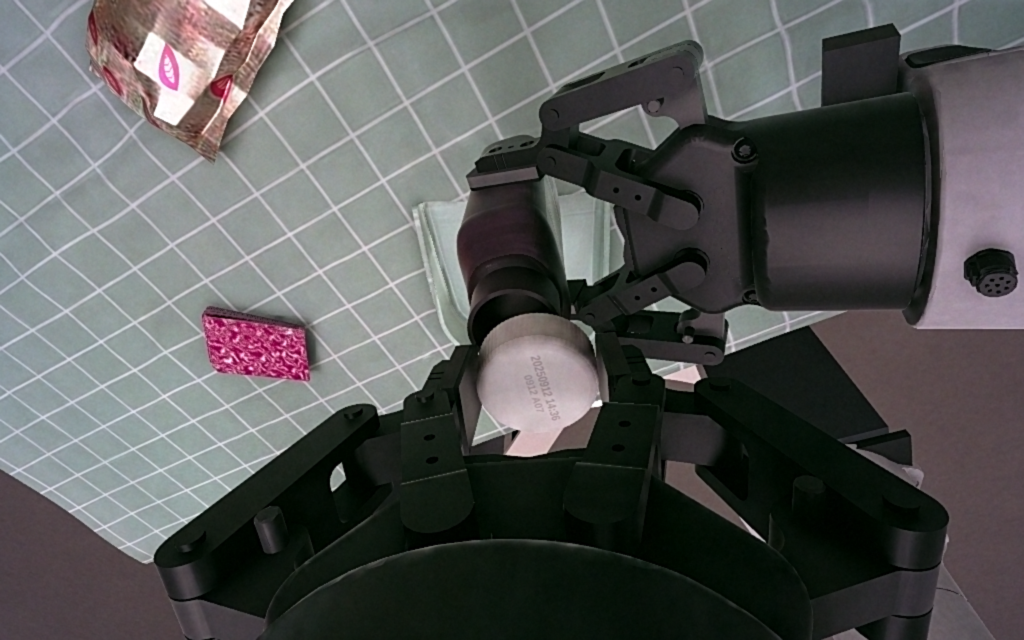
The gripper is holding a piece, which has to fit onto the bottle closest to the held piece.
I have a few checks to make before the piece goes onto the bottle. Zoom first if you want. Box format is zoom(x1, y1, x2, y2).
zoom(430, 170, 680, 420)
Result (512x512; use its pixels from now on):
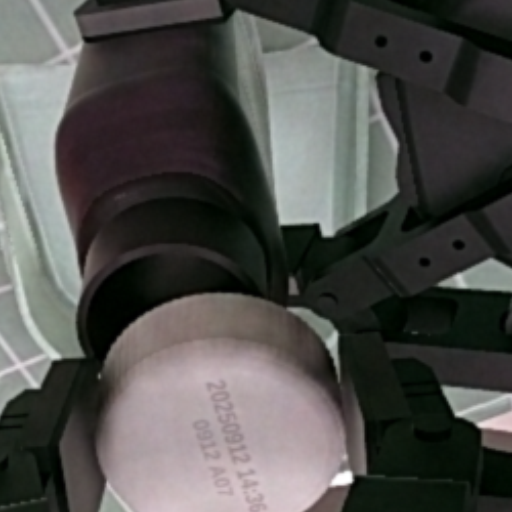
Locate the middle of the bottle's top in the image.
[172, 327]
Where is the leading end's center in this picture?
[218, 392]
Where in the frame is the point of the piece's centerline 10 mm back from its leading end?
[219, 428]
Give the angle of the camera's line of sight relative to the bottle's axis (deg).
34
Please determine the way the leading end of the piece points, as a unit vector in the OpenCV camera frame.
[0.02, -0.54, 0.84]
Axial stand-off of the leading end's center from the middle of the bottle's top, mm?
10.8 mm
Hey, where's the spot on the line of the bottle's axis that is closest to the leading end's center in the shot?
[170, 363]
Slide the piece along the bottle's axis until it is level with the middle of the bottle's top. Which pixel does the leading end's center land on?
[218, 355]
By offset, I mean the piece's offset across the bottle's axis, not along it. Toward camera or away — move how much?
5.9 mm toward the camera.
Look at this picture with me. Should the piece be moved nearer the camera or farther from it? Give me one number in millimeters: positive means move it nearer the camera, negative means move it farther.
+5.9 mm
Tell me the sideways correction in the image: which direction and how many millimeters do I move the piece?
Left, 8.5 mm
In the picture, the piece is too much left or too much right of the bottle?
Too much right
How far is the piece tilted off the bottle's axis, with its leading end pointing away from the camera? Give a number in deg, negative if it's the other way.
0
